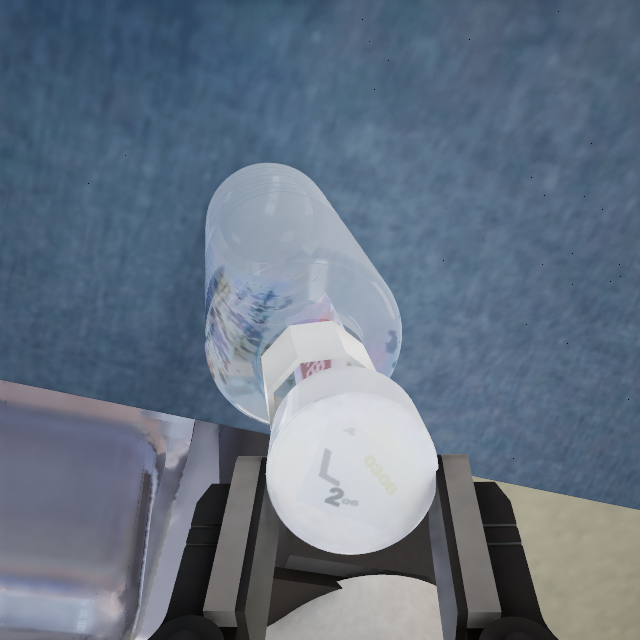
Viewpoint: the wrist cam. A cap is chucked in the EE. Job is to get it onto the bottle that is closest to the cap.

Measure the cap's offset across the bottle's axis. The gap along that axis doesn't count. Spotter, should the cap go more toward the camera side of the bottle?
Yes

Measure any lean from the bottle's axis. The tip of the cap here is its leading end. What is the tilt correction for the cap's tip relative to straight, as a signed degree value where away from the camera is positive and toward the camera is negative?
-14°

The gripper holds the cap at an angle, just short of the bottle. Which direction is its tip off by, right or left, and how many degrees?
Right, 3 degrees

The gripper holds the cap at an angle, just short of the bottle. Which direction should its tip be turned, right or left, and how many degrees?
Left, 3 degrees

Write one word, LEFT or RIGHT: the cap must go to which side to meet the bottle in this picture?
LEFT

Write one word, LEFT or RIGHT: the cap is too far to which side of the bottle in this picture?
RIGHT

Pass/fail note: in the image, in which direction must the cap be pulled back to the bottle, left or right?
Left
